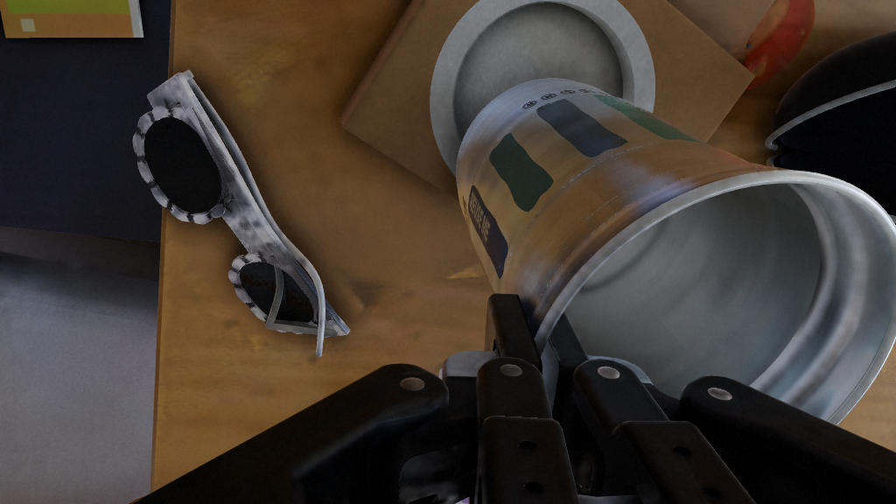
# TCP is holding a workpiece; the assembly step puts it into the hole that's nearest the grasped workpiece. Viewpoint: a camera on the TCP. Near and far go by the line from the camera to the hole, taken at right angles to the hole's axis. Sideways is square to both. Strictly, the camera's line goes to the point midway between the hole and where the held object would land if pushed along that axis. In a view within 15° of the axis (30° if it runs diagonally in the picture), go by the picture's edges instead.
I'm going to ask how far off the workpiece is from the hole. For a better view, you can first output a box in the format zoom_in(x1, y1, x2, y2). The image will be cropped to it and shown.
zoom_in(290, 4, 790, 504)
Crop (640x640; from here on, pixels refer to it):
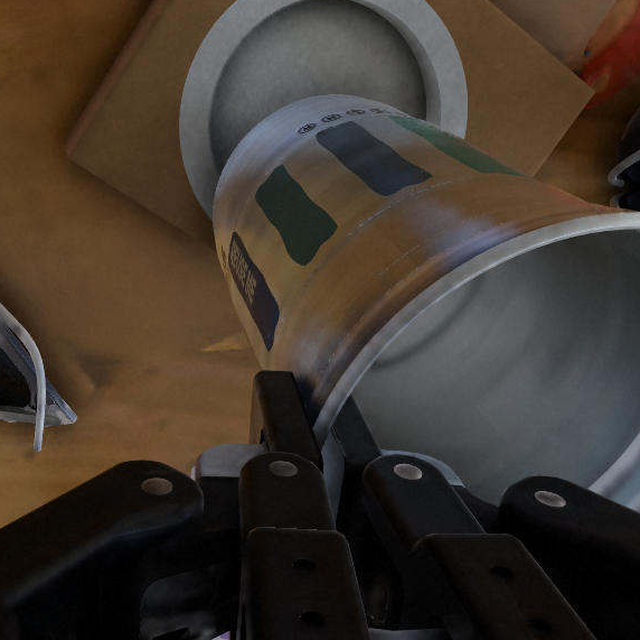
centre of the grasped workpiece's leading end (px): [319, 203]
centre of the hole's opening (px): [327, 124]
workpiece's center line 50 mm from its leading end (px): [387, 280]
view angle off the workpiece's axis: 31°
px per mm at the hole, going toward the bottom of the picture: 3.5
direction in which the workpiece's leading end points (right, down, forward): [-0.23, -0.49, 0.84]
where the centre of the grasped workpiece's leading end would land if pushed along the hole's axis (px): [311, 198]
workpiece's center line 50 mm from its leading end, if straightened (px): [382, 244]

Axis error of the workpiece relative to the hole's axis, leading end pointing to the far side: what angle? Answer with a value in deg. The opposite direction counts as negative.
-8

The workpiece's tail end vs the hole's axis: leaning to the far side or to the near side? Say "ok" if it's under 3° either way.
far side

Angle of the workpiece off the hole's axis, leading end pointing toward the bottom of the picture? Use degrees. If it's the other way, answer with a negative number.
-8

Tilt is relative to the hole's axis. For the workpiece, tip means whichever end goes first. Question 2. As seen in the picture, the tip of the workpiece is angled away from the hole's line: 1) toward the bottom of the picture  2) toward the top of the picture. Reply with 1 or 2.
2

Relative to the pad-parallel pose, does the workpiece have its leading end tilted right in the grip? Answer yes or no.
no

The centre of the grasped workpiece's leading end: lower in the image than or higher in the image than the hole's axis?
lower
